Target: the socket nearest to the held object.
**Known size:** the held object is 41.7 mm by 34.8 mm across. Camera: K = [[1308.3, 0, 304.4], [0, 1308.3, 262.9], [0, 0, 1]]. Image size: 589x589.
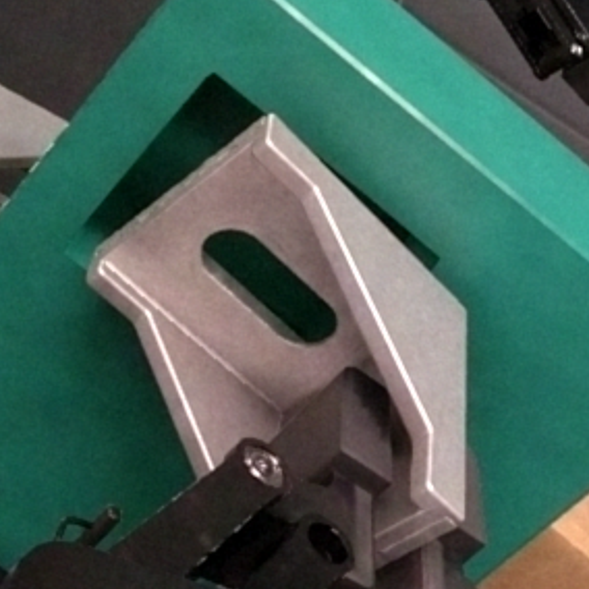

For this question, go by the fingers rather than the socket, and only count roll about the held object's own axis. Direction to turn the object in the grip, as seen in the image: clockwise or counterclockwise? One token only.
counterclockwise
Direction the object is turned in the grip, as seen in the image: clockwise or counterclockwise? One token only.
clockwise
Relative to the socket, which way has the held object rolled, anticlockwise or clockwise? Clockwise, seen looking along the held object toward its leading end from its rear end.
Clockwise
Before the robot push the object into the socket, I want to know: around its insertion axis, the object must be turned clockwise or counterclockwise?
Counterclockwise
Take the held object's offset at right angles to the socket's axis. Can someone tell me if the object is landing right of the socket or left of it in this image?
It's landing right of it.
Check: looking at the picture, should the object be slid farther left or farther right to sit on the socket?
Farther left
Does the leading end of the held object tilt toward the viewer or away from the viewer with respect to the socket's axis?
Toward
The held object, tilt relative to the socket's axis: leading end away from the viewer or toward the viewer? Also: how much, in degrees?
Toward, 9°
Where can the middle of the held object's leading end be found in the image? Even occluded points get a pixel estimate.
(286, 272)
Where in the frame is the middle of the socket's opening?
(254, 258)
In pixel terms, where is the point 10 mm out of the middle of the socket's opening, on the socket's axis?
(243, 292)
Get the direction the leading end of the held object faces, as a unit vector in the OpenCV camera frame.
[0.12, -0.59, 0.80]
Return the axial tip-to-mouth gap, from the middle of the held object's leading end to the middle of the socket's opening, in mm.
3 mm
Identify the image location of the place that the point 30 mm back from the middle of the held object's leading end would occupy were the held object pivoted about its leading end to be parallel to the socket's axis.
(253, 389)
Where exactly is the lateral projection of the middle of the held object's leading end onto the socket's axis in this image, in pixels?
(251, 268)
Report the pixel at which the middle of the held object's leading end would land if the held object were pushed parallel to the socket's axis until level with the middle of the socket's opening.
(289, 261)
